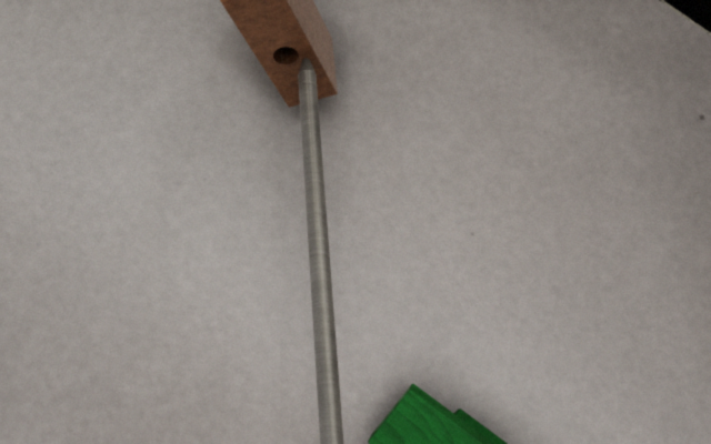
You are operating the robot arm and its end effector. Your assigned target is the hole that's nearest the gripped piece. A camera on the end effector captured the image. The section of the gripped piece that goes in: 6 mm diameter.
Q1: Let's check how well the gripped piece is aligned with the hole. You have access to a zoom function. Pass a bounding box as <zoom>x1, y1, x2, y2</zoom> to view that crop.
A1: <zoom>240, 20, 360, 140</zoom>
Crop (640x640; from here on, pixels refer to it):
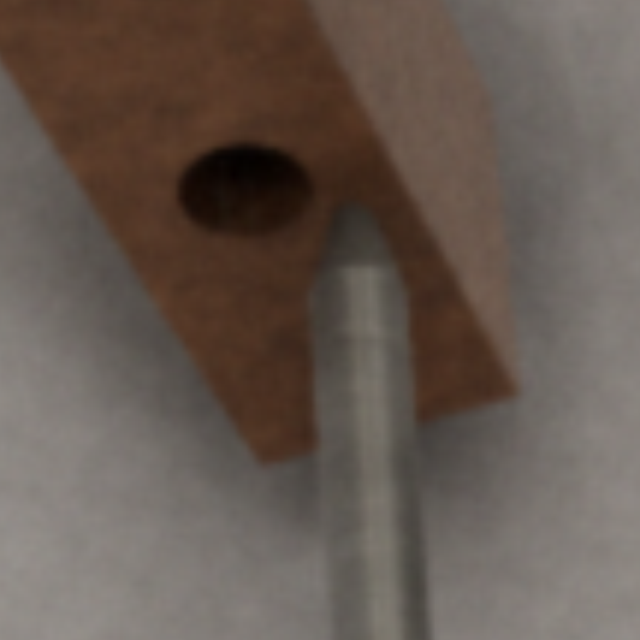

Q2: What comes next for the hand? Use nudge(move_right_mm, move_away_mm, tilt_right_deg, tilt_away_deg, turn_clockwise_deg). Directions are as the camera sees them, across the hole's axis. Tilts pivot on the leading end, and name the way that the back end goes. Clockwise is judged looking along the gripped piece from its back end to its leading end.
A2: nudge(-6.6, -1.7, 0, 1, 0)

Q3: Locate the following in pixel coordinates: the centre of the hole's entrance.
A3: x=245, y=191

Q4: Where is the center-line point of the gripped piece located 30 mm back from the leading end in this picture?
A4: x=377, y=590

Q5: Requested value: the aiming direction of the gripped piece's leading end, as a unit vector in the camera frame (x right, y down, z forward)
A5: [-0.08, -0.85, 0.52]

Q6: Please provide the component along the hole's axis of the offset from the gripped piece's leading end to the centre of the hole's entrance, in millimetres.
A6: 1 mm

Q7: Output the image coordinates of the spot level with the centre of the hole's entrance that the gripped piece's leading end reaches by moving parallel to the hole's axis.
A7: x=351, y=203
